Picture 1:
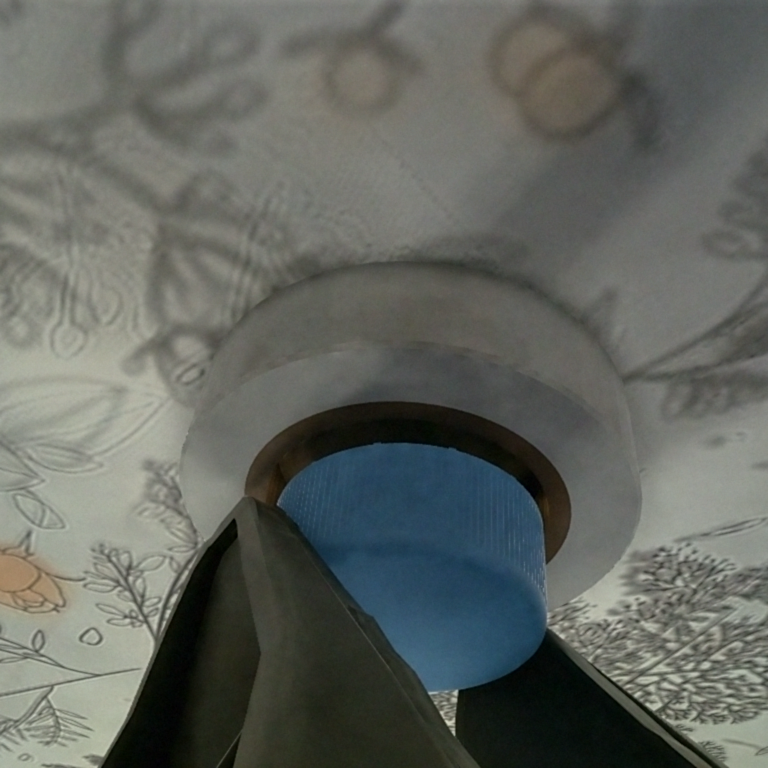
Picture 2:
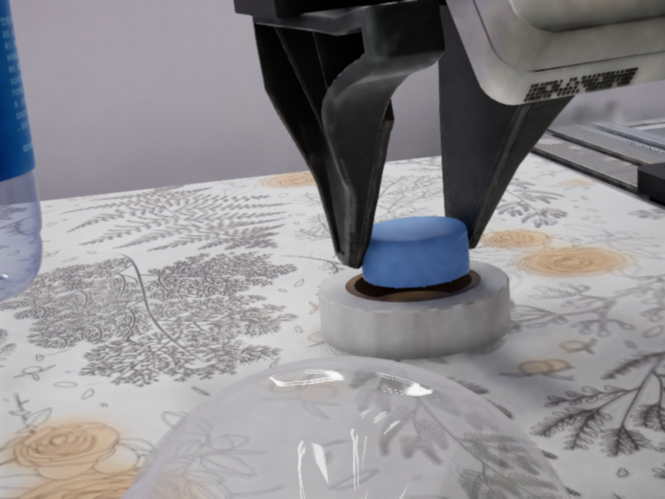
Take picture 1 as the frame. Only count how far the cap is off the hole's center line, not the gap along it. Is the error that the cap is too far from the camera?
No
